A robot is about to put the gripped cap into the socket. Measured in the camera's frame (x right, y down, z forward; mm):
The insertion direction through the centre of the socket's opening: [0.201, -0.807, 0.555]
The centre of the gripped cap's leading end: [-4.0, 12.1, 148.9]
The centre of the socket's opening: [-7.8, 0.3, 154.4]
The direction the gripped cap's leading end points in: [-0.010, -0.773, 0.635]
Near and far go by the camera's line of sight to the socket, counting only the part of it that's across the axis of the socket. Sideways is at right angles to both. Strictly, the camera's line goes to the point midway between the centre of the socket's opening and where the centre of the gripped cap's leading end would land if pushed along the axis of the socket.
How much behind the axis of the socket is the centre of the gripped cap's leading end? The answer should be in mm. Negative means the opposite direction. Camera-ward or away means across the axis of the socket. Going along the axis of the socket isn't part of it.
1.1
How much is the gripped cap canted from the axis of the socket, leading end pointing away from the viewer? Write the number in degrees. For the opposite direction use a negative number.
7
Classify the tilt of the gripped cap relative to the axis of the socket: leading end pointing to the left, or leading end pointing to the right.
Left
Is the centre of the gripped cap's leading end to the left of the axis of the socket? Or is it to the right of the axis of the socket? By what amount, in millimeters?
6.6 mm right
